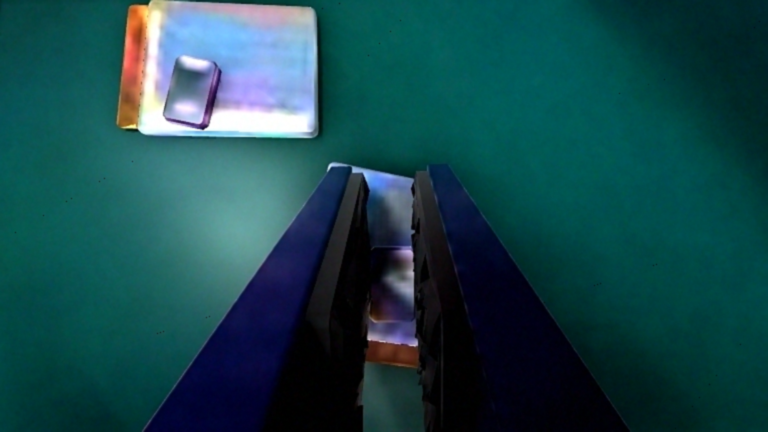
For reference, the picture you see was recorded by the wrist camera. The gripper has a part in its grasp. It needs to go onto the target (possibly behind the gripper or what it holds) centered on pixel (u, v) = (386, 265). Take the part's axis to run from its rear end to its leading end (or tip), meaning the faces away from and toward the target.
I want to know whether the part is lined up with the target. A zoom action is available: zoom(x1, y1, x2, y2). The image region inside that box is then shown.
zoom(160, 32, 560, 432)
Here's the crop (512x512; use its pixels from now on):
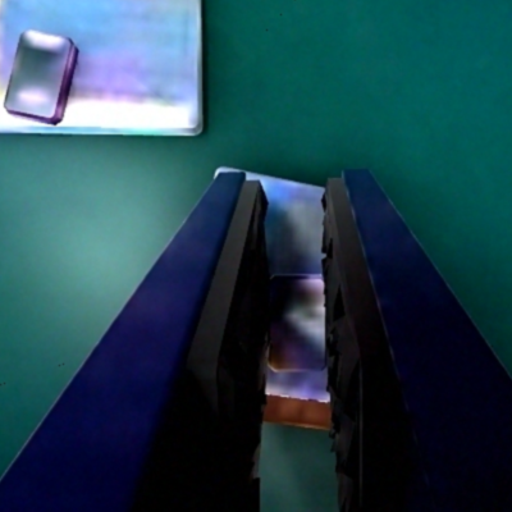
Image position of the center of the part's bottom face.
(297, 321)
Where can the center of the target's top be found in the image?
(289, 299)
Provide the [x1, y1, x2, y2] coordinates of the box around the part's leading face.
[267, 273, 327, 367]
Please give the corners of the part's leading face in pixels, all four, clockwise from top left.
(267, 274), (327, 273), (327, 367), (268, 367)
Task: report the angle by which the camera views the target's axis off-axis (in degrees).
2
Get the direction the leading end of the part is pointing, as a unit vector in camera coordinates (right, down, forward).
[0.02, -0.04, 1.00]
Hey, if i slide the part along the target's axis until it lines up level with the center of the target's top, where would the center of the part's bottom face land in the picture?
(295, 319)
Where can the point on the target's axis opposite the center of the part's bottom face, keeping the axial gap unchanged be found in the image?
(291, 299)
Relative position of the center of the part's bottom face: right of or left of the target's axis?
Right
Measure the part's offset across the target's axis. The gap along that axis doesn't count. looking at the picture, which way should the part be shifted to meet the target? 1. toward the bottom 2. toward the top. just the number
2
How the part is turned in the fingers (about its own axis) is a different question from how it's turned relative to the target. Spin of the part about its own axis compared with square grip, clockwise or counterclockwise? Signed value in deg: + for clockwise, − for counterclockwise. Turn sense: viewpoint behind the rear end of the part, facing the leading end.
1
